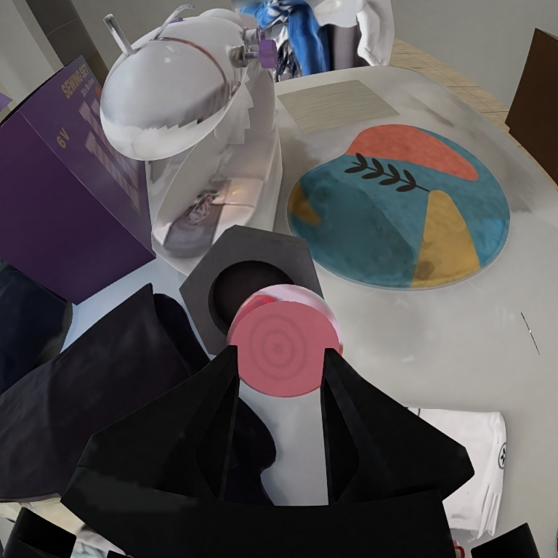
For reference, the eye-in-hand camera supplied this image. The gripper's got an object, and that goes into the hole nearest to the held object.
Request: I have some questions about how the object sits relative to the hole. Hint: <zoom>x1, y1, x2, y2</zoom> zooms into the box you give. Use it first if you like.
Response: <zoom>180, 220, 440, 480</zoom>
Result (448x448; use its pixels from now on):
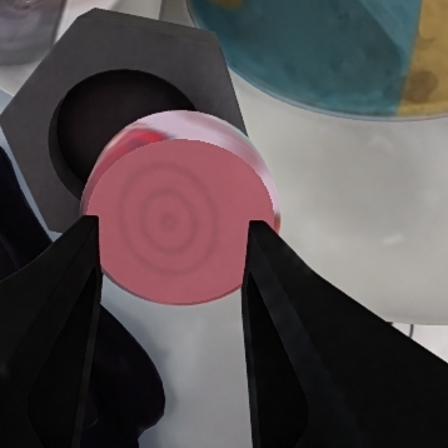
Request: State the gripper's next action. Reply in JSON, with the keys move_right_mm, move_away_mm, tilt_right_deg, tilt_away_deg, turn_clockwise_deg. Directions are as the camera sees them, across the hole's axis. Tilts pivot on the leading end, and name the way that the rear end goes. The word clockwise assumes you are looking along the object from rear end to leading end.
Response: {"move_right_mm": -17.0, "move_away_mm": -2.6, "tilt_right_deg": 0, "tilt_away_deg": 3, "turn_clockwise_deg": 0}
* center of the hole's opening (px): [126, 148]
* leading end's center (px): [180, 195]
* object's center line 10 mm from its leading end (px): [180, 212]
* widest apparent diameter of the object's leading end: 176 px
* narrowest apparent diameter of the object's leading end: 159 px
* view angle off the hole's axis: 23°
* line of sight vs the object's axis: 25°
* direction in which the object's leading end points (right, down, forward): [0.02, -0.24, 0.97]
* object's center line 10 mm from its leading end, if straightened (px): [180, 214]
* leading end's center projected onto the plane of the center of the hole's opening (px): [181, 164]
